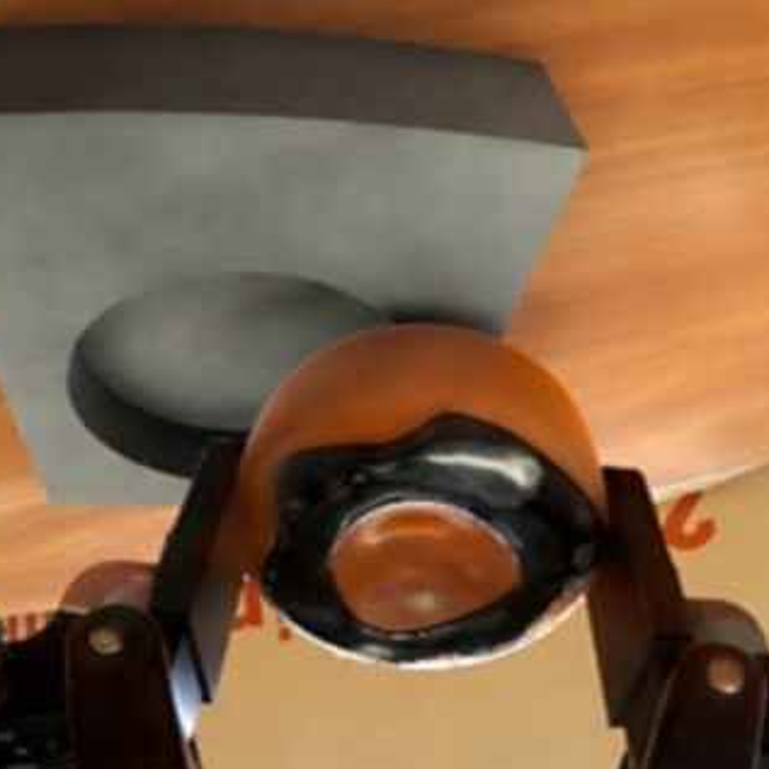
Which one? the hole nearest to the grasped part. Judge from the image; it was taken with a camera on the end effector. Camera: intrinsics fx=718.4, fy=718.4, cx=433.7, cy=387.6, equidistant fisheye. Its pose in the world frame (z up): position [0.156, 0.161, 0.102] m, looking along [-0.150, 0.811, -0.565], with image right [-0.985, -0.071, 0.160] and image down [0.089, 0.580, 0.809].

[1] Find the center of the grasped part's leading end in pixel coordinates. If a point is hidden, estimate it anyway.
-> (422, 467)
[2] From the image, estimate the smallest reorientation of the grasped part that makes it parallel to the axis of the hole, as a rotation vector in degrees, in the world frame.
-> [-23, -11, 0]
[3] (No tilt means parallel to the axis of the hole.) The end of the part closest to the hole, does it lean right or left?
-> It leans right.
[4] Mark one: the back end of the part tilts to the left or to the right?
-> left
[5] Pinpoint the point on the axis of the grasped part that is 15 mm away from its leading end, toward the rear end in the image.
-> (420, 524)
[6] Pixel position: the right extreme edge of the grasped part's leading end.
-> (584, 467)
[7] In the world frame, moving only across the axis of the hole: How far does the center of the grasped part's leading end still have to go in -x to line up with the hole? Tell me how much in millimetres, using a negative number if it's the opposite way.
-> -30.9
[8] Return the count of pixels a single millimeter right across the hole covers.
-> 5.4
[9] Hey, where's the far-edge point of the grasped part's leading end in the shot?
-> (412, 578)
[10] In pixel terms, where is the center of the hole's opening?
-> (242, 398)
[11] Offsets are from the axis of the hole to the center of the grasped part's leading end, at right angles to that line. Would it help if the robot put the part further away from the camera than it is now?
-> No
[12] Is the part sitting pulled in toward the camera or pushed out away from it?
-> Pushed out away from the camera, 3.8 mm.
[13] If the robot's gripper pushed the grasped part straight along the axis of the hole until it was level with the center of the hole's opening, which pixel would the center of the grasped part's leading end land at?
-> (409, 395)
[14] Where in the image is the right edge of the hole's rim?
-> (419, 382)
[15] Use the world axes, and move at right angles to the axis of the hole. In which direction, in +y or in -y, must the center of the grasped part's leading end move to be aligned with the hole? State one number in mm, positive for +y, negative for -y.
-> -3.8
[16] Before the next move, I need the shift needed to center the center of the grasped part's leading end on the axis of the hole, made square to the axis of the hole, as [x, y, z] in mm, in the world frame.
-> [30.9, -3.8, 0.0]
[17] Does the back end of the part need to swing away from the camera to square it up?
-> Yes
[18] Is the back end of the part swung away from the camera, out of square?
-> No
